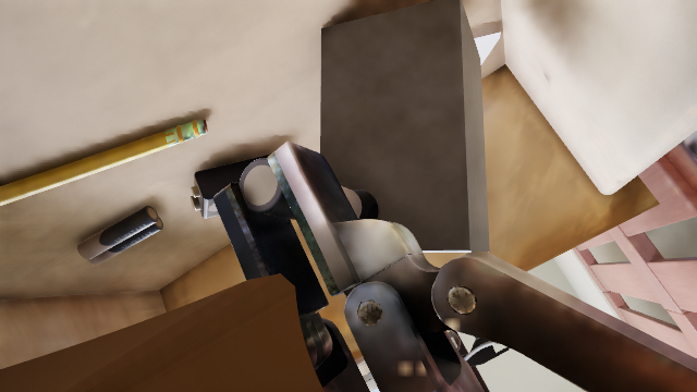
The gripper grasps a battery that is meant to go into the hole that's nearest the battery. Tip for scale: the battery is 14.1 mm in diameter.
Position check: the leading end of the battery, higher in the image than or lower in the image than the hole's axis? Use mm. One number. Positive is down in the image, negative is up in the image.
0

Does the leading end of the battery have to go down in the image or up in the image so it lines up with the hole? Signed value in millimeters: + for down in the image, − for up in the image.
0

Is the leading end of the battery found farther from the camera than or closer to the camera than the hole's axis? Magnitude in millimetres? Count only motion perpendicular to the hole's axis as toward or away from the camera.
farther, 4 mm
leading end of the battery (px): (345, 208)
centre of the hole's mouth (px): (357, 211)
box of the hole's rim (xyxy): [336, 189, 378, 234]
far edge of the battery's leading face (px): (328, 204)
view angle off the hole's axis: 24 degrees
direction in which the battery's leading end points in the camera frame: [0.42, 0.14, 0.90]
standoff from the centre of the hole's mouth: 2 mm
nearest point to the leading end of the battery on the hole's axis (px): (354, 211)
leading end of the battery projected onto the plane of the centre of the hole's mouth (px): (348, 209)
